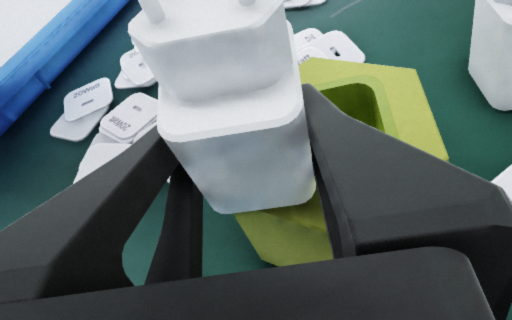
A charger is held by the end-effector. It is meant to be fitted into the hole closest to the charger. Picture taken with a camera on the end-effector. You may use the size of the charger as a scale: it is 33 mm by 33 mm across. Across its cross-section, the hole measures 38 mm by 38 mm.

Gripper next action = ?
Tilt the charger's back end 3° to the left and 11° away from the viewer, pivoting on its leading end. Shift the charger 0.0225 m to the right and 0.0075 m away from the viewer. Then slide it straight in.
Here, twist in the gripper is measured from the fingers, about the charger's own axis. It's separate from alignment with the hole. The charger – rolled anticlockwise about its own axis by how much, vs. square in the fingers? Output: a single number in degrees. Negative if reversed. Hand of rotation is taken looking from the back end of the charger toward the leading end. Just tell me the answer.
-1
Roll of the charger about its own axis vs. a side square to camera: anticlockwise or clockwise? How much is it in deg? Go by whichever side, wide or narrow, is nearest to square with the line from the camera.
14° clockwise
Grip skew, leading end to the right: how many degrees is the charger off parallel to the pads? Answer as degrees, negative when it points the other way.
0
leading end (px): (259,161)
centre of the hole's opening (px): (322,130)
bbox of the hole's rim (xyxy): [265, 79, 394, 187]
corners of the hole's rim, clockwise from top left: (265,102), (370,79), (394,164), (268,187)
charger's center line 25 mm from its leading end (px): (242,117)
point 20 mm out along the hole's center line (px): (311,85)
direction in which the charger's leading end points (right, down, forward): [0.18, 0.47, 0.86]
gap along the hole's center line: 0.0041 m
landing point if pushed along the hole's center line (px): (263,169)
